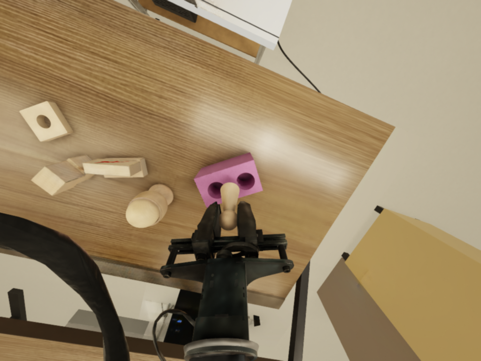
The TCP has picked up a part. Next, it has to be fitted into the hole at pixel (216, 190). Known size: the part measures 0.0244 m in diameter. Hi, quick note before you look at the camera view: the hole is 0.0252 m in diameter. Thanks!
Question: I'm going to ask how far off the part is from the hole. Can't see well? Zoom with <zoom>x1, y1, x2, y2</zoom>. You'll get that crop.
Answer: <zoom>170, 140, 270, 240</zoom>
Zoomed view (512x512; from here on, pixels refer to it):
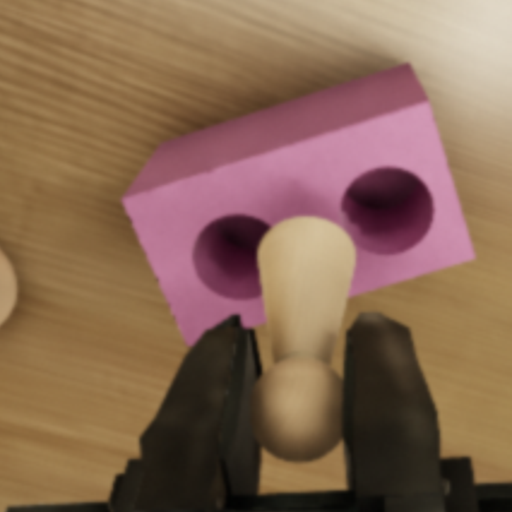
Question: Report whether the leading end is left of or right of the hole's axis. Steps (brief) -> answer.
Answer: Leading end at (307, 256), hole at (239, 258)
Gap along the axis ≈ 16.9 mm
Pushed straight in, it lands at (308, 231)
Its miss has a component of 63.9 px right
Scale that way ≈ 3.73 px/mm
Offset = 63.9 / 3.73 = 17.1 mm
So: right
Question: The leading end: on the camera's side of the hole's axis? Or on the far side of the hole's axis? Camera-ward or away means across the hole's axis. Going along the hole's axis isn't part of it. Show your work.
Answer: Leading end at (307, 256), hole at (239, 258)
Gap along the axis ≈ 16.9 mm
Pushed straight in, it lands at (308, 231)
Its miss has a component of 37.6 px towards the camera
Scale that way ≈ 3.43 px/mm
Offset = 37.6 / 3.43 = 11.0 mm
So: camera's side
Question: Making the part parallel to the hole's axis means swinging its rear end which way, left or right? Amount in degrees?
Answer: left, 2°
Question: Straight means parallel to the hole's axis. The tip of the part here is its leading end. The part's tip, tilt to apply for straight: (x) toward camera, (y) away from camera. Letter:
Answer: y
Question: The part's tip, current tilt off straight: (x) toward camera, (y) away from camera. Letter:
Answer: x
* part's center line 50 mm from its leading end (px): (300, 408)
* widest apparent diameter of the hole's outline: 94 px
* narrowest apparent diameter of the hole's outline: 85 px
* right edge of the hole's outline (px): (285, 265)
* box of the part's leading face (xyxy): [258, 215, 355, 293]
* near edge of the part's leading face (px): (315, 216)
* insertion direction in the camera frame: [-0.03, -0.34, 0.94]
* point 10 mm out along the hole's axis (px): (235, 273)
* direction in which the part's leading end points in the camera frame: [-0.03, -0.56, 0.83]
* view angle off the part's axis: 37°
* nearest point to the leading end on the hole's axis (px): (232, 285)
